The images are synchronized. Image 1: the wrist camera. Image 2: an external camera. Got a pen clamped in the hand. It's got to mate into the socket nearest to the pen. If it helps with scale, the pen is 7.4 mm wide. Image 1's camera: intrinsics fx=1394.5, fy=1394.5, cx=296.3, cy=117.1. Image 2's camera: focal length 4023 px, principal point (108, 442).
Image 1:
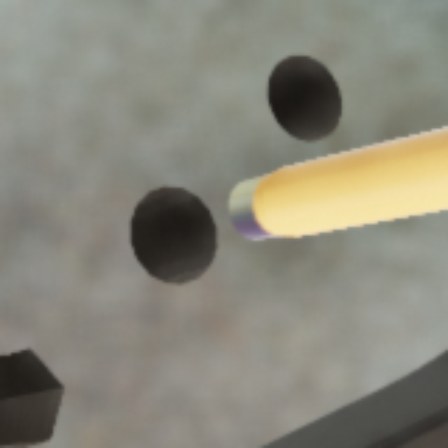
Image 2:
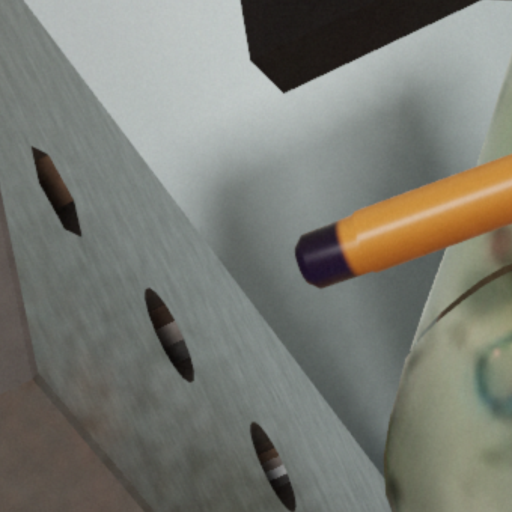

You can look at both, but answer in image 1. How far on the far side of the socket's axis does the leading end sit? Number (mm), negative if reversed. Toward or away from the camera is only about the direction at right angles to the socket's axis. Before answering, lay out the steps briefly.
Image 1: leading end at (245, 211), socket at (174, 235)
Image 2: leading end at (302, 264), socket at (169, 335)
Let g be the gap along the axis, d the offset away from image 1's camera, and s the offset downward in image 1
s ≈ 0.1 mm
In image 1 it looks 8.3 mm out along the axis: 0.51 g + 0.86 d = 8.3
In image 2 it looks 17.1 mm out along the axis: 0.98 g + 0.08 d - 0.2 s = 17.1
Solving: g = 17.5 mm, d = -0.7 mm
So: -0.7
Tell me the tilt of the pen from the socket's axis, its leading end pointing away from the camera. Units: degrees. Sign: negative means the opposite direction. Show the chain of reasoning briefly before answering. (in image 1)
If it were straight, the pen would be seen about 34° from end-on
It's seen about 38° from end-on
Its rear end leans 38 - 34 = 4° away from the camera, so its leading end points towards the camera
So: -4
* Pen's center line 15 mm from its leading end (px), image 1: (334, 192)
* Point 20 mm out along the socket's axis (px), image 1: (262, 204)
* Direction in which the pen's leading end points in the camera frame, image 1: [-0.63, 0.18, 0.76]
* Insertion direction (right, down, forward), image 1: [-0.55, 0.24, 0.80]
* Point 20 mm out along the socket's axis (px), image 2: (324, 261)
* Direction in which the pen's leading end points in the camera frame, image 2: [-0.90, 0.32, 0.28]
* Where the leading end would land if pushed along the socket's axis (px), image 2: (166, 329)
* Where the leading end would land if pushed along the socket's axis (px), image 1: (169, 237)
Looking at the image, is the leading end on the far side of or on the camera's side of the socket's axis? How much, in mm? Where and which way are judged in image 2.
0.4 mm to the camera's side
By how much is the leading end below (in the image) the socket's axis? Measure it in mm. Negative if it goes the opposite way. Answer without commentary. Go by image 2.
-0.7
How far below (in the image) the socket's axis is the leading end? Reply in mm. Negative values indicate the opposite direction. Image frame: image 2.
-0.7
